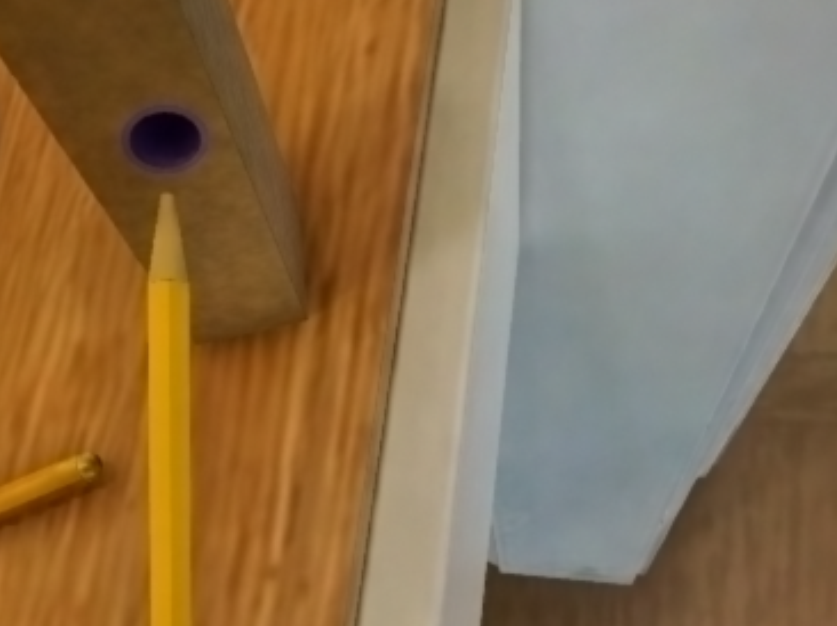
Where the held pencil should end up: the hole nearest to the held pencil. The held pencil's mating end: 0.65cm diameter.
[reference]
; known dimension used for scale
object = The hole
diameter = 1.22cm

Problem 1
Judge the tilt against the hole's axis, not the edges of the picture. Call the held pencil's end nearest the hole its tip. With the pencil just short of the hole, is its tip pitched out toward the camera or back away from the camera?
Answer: Out toward the camera
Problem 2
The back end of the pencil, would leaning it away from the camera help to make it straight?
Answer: No
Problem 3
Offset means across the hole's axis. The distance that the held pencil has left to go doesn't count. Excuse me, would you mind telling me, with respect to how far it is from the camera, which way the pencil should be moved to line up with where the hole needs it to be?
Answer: Farther from the camera
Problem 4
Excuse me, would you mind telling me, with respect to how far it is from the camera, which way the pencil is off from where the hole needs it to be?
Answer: Too near the camera
